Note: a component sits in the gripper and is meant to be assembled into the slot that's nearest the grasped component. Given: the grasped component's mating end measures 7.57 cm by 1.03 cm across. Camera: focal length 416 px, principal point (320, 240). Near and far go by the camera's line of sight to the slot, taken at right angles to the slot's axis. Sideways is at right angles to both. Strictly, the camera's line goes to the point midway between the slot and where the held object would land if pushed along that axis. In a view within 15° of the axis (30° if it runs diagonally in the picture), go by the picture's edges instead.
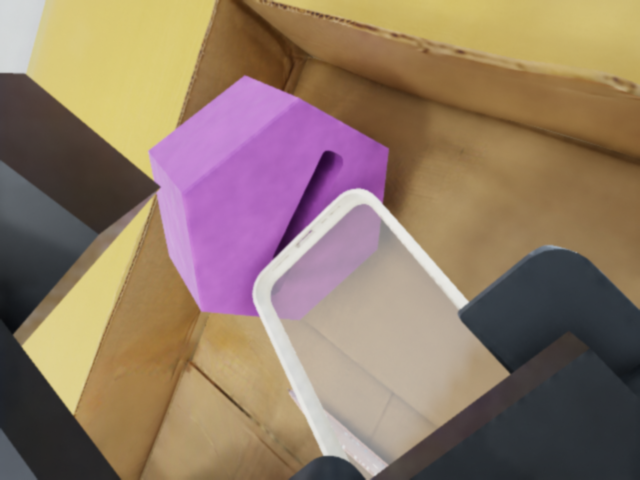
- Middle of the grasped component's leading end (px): (302, 236)
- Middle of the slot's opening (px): (299, 227)
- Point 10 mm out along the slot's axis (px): (310, 236)
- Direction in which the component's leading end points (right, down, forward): [-0.45, -0.66, 0.60]
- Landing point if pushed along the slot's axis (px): (293, 227)

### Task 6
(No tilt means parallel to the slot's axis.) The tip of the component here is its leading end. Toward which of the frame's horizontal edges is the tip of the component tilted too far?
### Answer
Toward the top edge

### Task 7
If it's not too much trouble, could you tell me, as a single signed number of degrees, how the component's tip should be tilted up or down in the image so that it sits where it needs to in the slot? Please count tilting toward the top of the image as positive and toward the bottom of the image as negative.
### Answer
-13°

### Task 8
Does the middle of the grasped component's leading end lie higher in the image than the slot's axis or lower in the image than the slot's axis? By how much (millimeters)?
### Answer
Lower, 2.4 mm

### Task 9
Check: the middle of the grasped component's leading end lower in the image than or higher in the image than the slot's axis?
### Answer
Lower

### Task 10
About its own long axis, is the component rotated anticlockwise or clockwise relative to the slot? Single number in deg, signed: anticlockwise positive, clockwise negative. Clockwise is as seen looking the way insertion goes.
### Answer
-13

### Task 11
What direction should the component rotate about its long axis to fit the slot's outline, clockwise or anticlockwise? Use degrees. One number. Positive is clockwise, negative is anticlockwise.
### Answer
-13

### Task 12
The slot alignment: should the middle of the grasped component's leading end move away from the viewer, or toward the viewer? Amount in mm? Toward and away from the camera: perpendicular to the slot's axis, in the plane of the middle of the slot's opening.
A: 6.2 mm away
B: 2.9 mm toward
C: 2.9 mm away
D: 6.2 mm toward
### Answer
C

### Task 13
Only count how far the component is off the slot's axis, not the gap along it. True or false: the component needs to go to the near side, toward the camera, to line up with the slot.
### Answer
False
